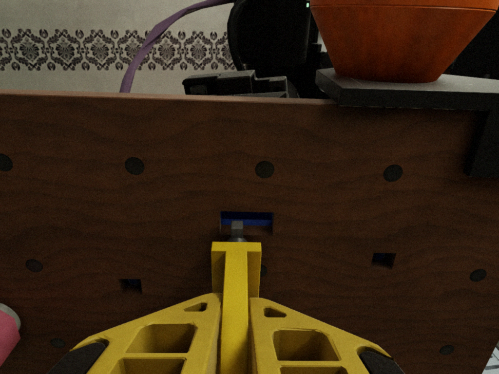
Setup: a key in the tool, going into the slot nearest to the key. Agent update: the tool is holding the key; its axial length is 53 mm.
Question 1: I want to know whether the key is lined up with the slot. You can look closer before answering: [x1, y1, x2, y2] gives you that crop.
[100, 104, 370, 374]
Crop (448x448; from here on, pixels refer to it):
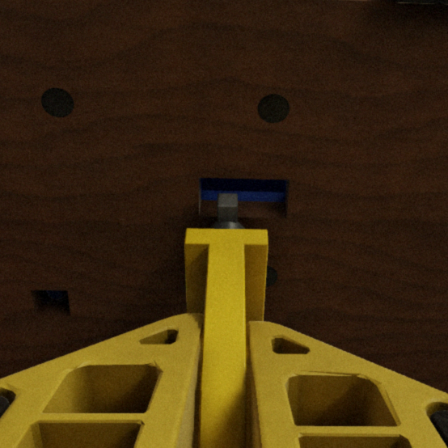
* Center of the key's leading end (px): x=227, y=223
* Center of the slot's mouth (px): x=243, y=198
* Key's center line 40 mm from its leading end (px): x=223, y=404
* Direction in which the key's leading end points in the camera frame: [-0.02, -0.54, 0.84]
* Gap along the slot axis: 1 mm
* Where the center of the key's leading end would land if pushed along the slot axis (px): x=227, y=219
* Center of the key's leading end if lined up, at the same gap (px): x=243, y=202

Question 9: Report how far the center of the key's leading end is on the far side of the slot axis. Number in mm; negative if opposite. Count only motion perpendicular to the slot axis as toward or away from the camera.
5

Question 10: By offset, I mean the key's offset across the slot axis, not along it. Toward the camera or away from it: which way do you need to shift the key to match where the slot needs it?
Toward

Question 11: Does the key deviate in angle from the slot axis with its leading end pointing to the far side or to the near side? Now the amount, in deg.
Near side, 6°

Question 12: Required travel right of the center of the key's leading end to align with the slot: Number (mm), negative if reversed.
3

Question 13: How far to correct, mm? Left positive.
-3 mm

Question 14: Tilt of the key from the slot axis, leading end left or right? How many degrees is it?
Left, 1°

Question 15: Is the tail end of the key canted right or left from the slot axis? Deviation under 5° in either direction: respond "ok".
ok
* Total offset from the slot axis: 6 mm
